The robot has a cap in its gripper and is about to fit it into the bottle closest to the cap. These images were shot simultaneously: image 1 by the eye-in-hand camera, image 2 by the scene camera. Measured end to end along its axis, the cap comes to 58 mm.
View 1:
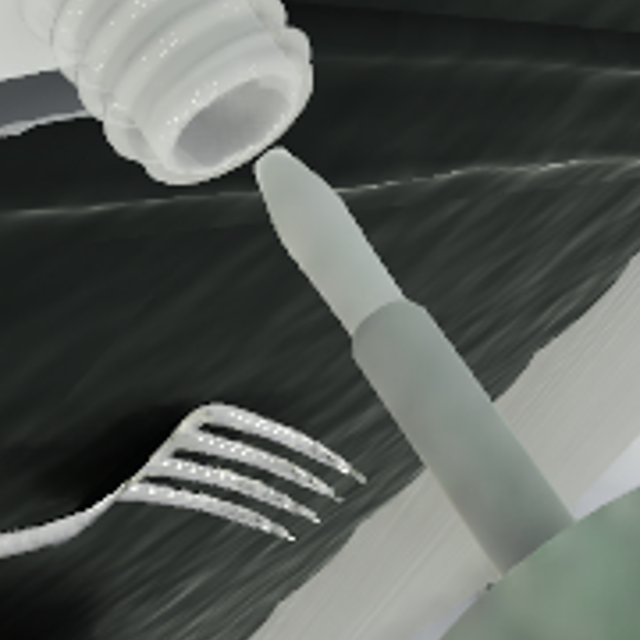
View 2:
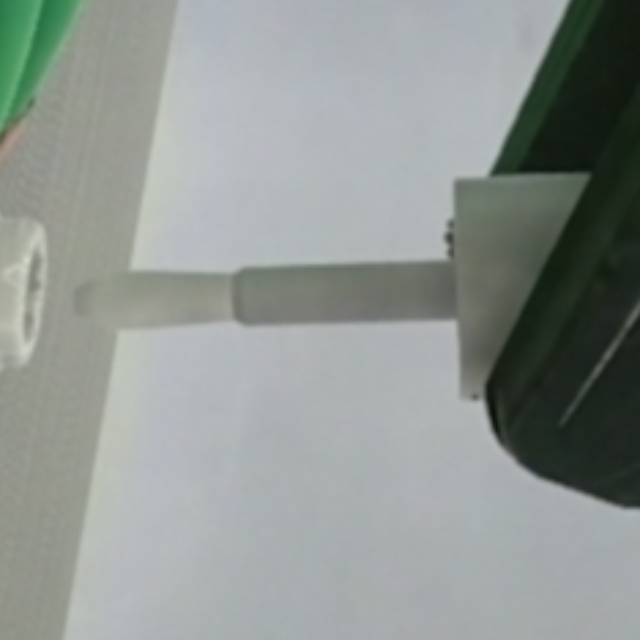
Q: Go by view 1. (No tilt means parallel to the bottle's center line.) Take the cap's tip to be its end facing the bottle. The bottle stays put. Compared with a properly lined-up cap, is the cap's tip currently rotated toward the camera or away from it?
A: The tip is rotated 8.0° away from the camera.
